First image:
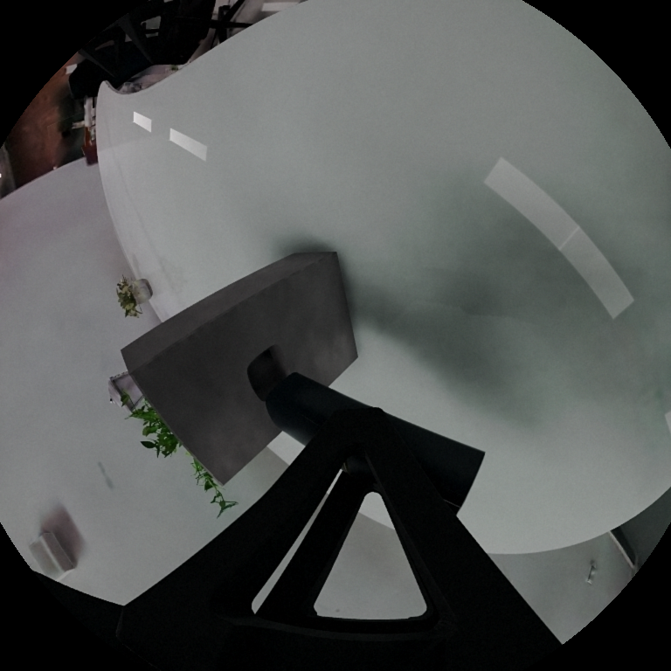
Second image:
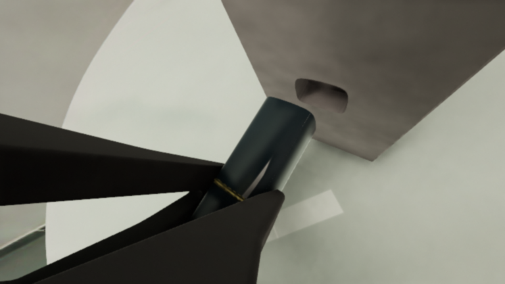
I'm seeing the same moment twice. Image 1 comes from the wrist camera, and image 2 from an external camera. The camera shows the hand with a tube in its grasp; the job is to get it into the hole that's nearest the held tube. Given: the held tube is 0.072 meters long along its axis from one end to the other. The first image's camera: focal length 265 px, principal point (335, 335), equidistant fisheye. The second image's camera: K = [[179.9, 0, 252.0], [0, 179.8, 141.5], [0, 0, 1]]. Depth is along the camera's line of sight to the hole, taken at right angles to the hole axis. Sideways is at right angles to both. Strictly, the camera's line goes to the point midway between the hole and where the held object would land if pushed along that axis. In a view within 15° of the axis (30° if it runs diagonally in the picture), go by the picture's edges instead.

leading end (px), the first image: (287, 401)
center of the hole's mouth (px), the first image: (270, 374)
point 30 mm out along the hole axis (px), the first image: (322, 398)
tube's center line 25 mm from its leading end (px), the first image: (335, 429)
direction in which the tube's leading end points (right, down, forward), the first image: [-0.76, -0.23, 0.61]
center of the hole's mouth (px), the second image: (319, 96)
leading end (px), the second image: (291, 113)
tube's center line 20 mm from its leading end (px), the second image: (265, 156)
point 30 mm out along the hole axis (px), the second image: (286, 159)
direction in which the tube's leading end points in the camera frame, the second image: [0.52, -0.84, 0.14]
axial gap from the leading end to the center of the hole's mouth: 13 mm
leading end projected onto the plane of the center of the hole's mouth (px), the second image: (305, 86)
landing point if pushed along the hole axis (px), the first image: (267, 391)
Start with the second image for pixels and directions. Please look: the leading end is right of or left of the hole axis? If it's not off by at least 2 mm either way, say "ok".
left
